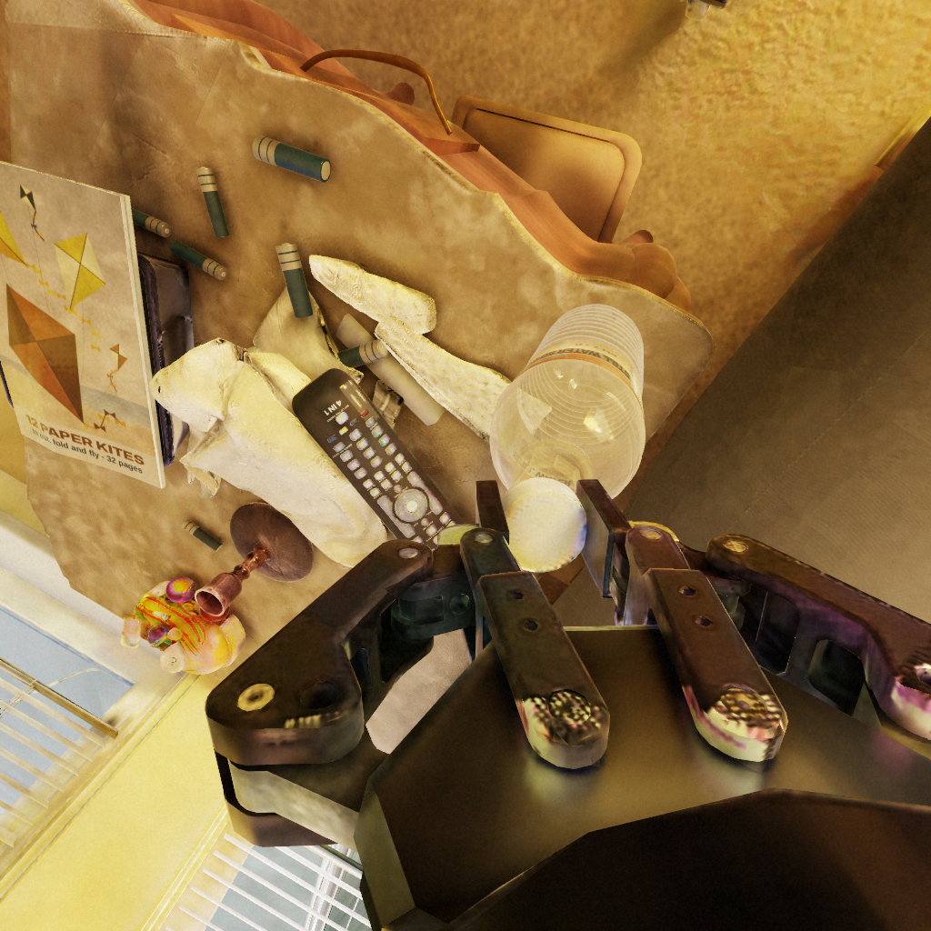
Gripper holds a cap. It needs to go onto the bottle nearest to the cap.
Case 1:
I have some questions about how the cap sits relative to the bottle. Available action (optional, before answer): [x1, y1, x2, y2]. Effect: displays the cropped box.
[470, 430, 610, 570]
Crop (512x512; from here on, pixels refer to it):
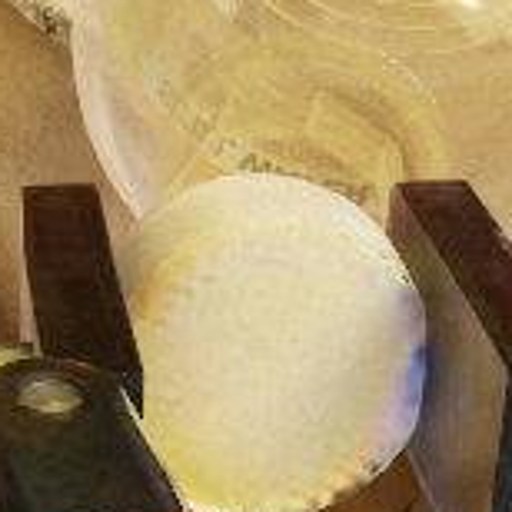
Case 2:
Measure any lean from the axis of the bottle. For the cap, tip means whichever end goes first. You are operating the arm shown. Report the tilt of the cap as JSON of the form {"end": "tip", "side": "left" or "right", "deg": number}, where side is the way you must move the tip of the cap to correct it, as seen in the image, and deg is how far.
{"end": "tip", "side": "right", "deg": 17}
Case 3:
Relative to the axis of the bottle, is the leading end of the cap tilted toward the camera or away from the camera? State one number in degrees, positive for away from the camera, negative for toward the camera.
13
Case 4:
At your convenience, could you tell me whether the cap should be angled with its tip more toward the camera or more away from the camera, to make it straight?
Toward
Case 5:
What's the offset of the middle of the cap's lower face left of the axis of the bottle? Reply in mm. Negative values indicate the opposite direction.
0.2
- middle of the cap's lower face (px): [247, 324]
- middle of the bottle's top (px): [281, 228]
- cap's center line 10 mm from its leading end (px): [268, 375]
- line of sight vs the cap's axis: 27°
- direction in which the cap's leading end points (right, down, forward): [-0.04, -0.34, 0.94]
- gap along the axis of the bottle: 17.1 mm
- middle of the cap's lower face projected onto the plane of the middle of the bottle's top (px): [279, 229]
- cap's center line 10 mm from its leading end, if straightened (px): [226, 388]
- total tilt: 21°
